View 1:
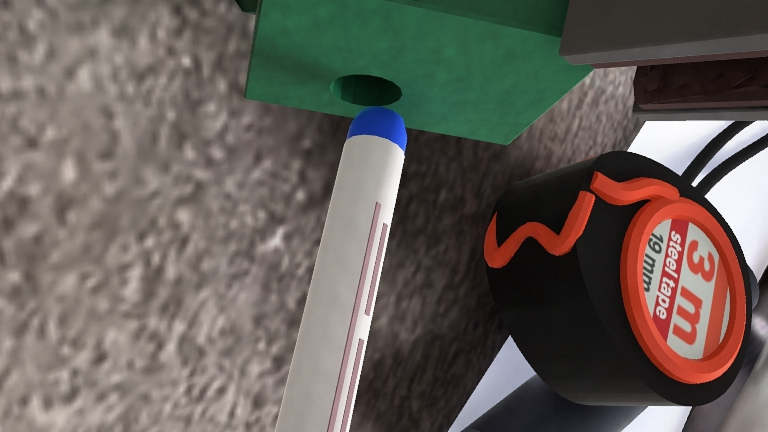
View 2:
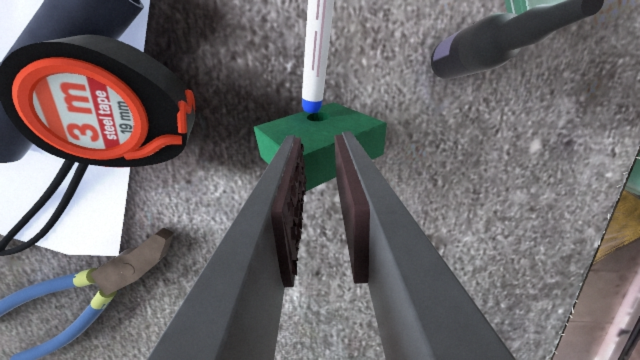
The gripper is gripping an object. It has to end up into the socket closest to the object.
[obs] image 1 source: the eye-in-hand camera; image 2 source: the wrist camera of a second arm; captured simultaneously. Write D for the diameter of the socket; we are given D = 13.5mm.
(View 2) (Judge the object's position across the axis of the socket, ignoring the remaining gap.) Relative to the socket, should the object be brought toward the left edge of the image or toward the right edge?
It should be brought toward the right edge.
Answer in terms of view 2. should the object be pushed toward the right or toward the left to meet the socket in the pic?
toward the right
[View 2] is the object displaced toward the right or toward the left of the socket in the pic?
toward the left
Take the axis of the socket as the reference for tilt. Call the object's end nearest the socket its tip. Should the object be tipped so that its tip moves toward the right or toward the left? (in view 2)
Its tip should move toward the right.
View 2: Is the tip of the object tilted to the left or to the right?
The tip is tilted to the left.
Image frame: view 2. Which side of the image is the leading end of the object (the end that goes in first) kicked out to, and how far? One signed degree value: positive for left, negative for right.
10°
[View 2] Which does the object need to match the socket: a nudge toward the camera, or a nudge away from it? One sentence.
It needs a nudge away from the camera.
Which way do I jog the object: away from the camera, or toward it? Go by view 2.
away
